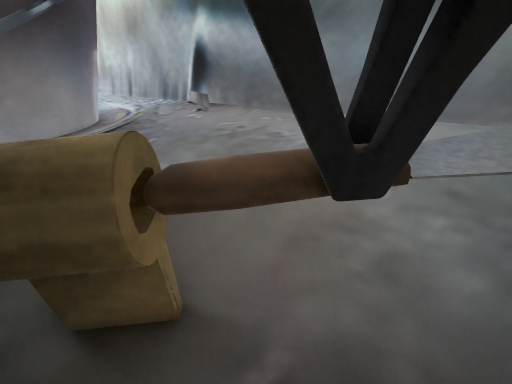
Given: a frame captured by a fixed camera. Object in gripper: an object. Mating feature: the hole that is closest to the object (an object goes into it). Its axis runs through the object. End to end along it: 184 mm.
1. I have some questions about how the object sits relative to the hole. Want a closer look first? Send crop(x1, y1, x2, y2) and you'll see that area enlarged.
crop(60, 80, 330, 350)
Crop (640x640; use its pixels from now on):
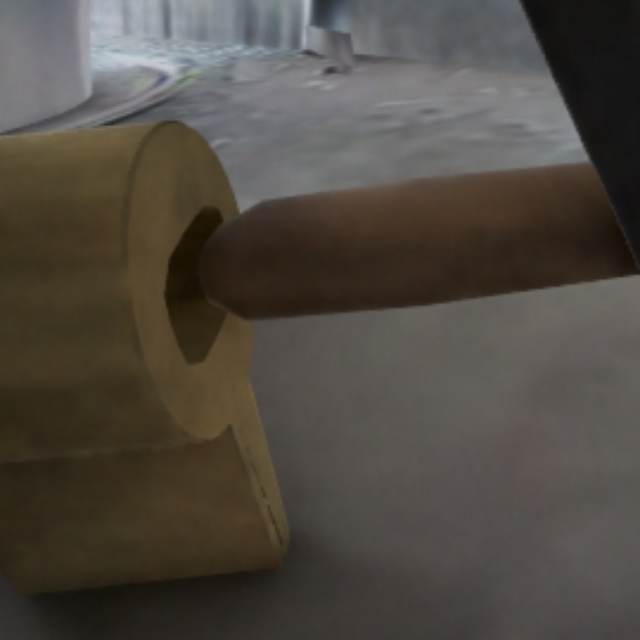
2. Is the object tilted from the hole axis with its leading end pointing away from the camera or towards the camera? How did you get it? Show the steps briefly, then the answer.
If it were straight, the object would be seen about 71° from end-on
It's seen about 66° from end-on
Its back end leans 71 - 66 = 5° towards the camera, so its leading end points away from the camera
Final answer: away
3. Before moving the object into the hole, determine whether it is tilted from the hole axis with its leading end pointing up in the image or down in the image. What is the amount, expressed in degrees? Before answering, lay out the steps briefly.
Leading end at [219, 262]
50 mm back along its center line: [575, 221]
If it were straight, that would be at [571, 227]
The difference has a component of 5.6 px up in the image
At about 7.19 px/mm, that's 5.6 / 7.19 = 0.8 mm
Its back end leans asin(0.8 / 50) = 1° that way, so its leading end points down in the image
Final answer: 1 degree down
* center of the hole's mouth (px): [205, 280]
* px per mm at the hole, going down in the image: 7.2
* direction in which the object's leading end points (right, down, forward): [-0.99, 0.11, 0.06]
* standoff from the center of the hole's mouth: 1.6 mm
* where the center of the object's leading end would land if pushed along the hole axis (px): [207, 263]
